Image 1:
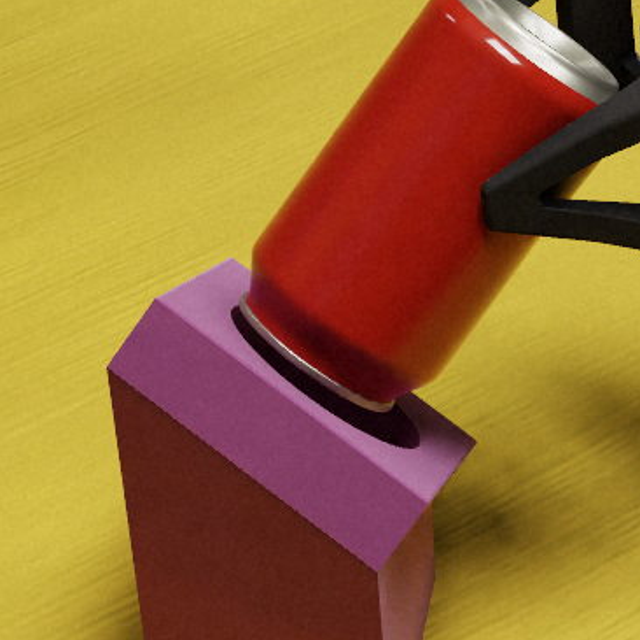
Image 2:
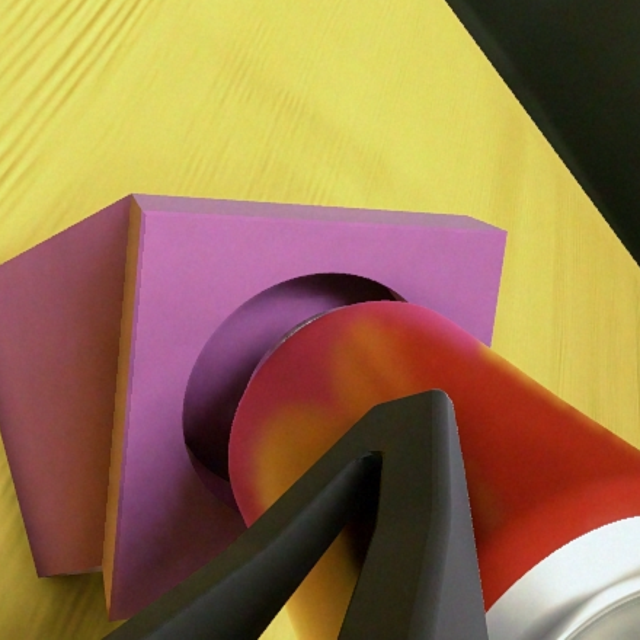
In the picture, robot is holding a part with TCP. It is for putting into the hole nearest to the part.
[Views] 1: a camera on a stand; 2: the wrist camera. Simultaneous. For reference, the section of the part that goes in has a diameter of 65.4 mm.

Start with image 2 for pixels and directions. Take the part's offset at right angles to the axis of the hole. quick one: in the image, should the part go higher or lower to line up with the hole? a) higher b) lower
a

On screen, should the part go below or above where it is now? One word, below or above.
above

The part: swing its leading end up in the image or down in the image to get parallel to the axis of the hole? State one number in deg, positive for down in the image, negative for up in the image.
0.2
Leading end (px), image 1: (313, 356)
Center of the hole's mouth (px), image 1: (325, 376)
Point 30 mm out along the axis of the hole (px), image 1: (386, 293)
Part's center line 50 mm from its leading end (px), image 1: (414, 217)
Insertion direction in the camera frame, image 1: [-0.56, 0.80, 0.23]
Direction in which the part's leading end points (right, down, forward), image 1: [-0.56, 0.80, 0.22]
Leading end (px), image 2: (346, 405)
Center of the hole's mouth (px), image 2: (320, 400)
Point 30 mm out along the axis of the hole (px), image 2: (361, 452)
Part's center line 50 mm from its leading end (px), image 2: (428, 503)
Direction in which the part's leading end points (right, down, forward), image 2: [-0.44, -0.19, 0.88]
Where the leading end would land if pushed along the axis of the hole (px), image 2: (343, 402)
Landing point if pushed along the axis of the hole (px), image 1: (308, 362)
